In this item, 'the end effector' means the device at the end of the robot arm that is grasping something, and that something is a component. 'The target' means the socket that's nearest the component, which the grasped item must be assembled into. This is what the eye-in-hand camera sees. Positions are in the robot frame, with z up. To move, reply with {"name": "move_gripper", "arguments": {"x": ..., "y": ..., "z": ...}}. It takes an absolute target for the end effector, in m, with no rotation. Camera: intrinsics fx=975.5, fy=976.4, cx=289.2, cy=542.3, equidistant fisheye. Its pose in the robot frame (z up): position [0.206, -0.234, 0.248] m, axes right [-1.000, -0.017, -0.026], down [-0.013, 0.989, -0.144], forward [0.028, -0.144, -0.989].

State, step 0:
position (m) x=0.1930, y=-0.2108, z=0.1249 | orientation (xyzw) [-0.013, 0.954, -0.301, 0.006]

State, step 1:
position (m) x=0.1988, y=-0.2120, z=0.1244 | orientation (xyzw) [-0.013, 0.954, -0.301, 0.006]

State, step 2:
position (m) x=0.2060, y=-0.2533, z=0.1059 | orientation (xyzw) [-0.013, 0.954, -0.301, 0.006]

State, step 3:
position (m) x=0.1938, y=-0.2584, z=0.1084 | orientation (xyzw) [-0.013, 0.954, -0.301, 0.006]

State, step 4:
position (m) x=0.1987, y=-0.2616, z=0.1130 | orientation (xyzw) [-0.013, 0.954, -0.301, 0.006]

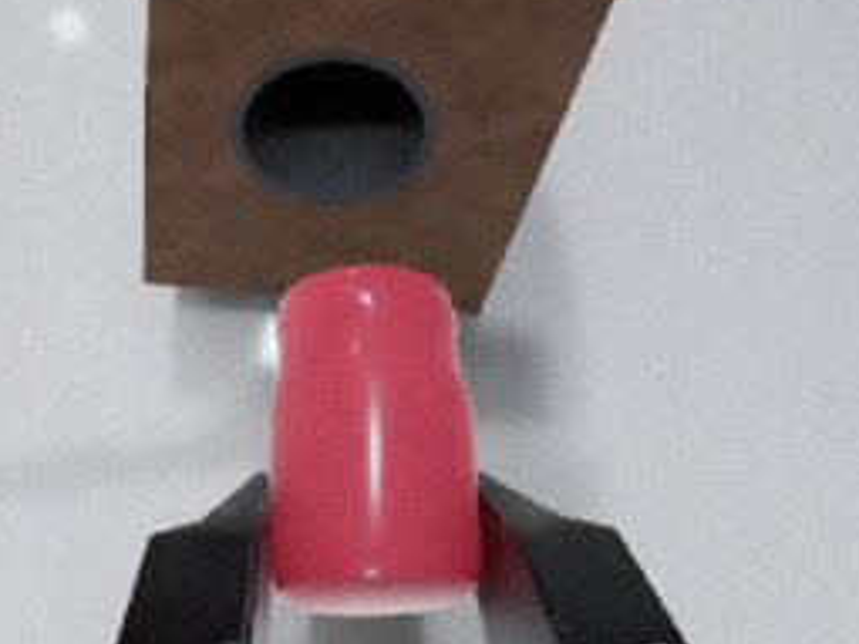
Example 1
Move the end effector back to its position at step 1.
{"name": "move_gripper", "arguments": {"x": 0.1988, "y": -0.2120, "z": 0.1244}}

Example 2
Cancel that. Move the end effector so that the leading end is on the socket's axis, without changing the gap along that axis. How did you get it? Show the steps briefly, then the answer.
Now at x=0.1987, y=-0.2616, z=0.1130
Move by x=0.0040, y=-0.0009, z=0.0028
x: 0.1987 + 0.0040 = 0.2027
y: -0.2616 - 0.0009 = -0.2625
z: 0.1130 + 0.0028 = 0.1158
=> {"name": "move_gripper", "arguments": {"x": 0.2027, "y": -0.2625, "z": 0.1158}}

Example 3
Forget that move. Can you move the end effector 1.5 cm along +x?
{"name": "move_gripper", "arguments": {"x": 0.2137, "y": -0.2616, "z": 0.1130}}
